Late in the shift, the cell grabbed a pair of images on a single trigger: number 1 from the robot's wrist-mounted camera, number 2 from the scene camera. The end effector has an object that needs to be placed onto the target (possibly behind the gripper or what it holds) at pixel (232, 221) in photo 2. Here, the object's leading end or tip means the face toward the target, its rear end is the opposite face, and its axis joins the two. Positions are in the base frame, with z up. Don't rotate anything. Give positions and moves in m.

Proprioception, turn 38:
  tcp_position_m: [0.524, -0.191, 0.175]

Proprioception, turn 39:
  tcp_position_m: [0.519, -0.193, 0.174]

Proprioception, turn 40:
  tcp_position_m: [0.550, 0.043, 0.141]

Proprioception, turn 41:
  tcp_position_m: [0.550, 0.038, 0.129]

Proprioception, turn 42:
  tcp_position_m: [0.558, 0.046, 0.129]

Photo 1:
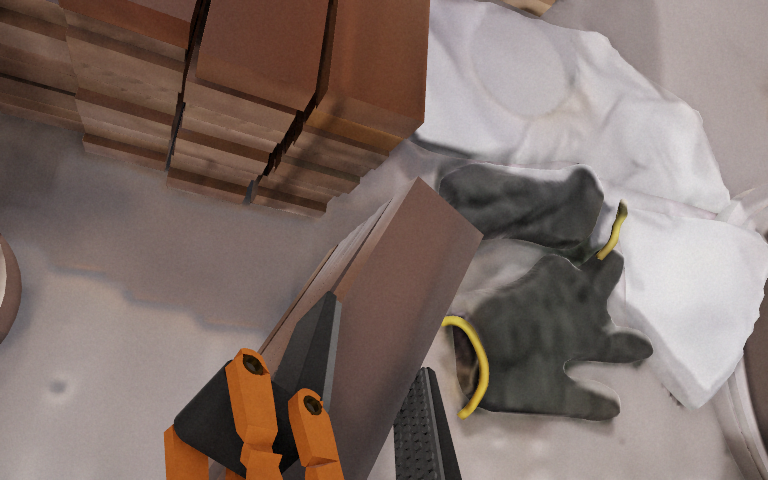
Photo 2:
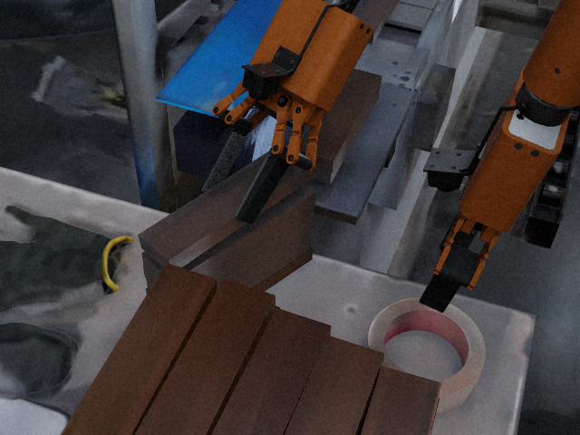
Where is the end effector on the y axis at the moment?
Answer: 0.046 m
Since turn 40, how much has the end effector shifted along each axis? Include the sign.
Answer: [0.008, 0.003, -0.012]
